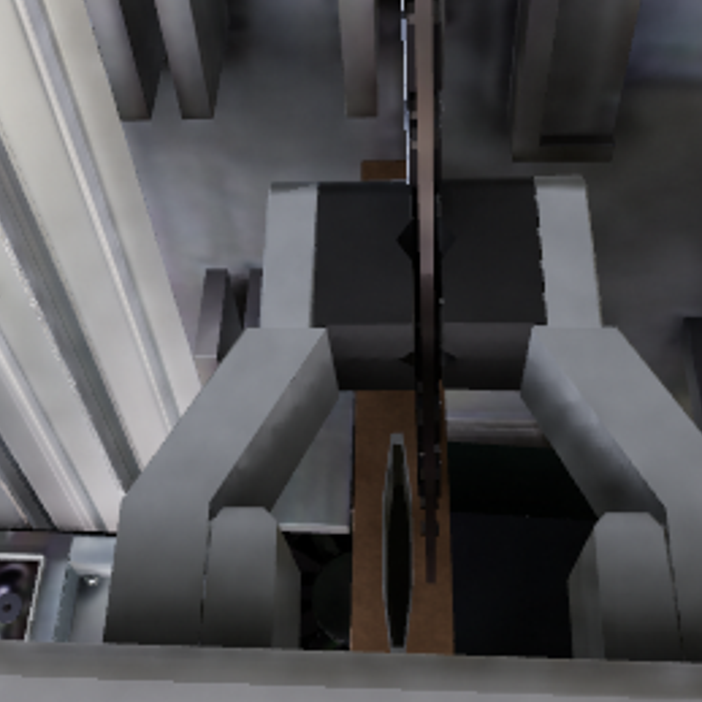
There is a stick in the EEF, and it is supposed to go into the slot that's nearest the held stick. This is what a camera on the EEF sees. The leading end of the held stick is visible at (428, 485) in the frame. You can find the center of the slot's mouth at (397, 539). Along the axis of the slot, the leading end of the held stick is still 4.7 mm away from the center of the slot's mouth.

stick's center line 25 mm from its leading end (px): (427, 396)
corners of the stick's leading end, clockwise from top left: (422, 399), (430, 399), (435, 583), (426, 583)
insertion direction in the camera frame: [0.09, 0.65, 0.75]
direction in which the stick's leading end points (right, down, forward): [0.09, 0.70, 0.71]
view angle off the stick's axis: 28 degrees
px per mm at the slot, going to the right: 6.6
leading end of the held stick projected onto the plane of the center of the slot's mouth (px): (428, 498)
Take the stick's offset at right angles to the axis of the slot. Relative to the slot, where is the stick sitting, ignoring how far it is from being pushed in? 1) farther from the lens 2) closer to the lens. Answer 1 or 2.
1
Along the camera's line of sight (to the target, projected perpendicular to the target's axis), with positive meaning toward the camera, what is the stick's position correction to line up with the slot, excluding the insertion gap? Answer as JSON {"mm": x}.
{"mm": 7}
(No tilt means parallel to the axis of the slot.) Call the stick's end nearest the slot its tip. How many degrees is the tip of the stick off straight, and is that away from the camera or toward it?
4°, toward the camera
